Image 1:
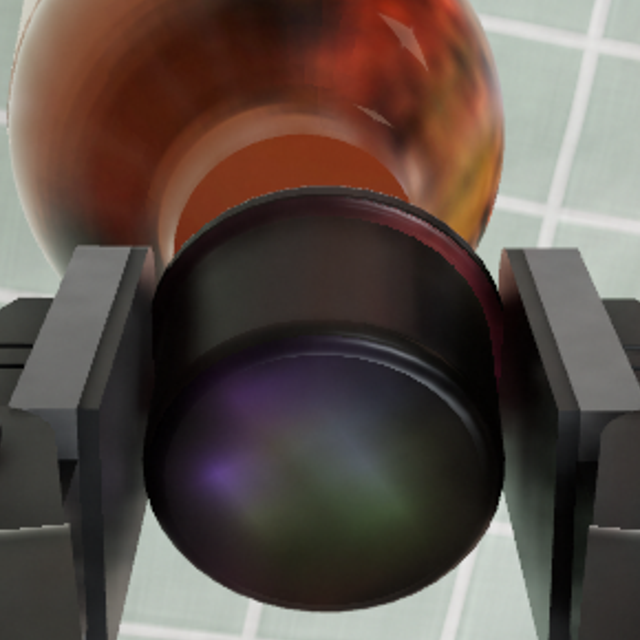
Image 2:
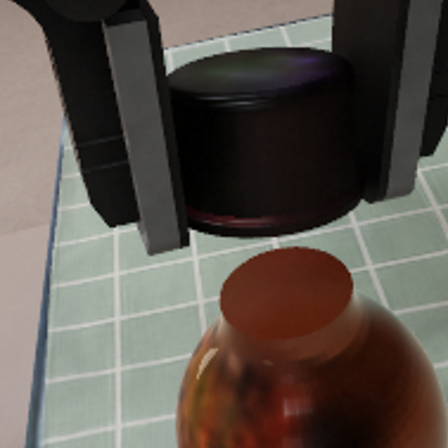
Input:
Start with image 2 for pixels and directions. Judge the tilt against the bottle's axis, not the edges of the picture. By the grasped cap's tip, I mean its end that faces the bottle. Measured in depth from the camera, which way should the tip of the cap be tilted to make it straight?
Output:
Away from the camera

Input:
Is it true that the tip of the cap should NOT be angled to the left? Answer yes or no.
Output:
yes

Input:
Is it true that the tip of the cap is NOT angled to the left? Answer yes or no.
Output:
no
